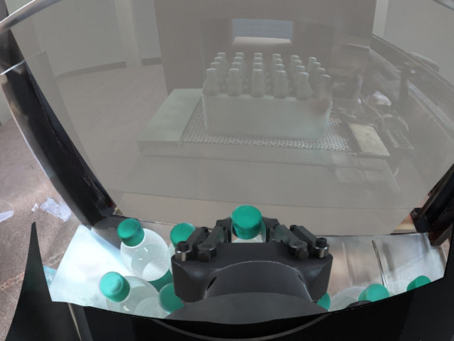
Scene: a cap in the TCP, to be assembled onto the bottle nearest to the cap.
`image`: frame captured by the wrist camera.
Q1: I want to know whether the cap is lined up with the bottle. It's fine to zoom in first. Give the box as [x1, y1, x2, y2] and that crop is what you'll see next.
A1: [210, 170, 310, 270]
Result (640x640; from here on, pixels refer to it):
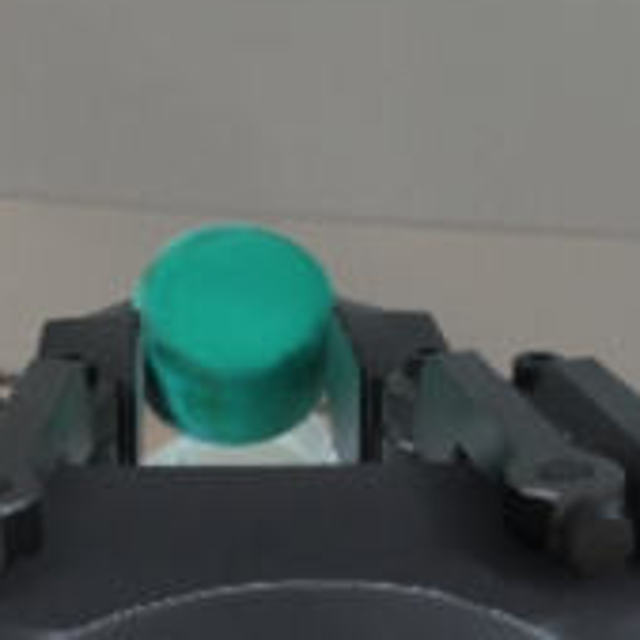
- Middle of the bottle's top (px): [255, 443]
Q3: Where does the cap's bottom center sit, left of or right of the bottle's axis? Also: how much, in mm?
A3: Left, 4.6 mm
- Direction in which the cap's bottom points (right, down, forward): [0.04, 0.74, 0.67]
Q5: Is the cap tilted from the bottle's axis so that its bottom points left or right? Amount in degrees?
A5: 0°
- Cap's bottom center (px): [232, 364]
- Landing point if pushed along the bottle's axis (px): [228, 426]
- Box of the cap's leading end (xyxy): [133, 285, 330, 448]
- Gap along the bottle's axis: 19.1 mm
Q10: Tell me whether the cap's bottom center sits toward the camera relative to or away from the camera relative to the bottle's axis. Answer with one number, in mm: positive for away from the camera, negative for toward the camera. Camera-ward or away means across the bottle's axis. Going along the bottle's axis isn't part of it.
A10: 3.1
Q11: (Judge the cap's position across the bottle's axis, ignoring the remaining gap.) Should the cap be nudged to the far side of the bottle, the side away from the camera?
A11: No
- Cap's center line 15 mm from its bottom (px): [234, 308]
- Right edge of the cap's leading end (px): [330, 369]
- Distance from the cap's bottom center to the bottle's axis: 5.5 mm
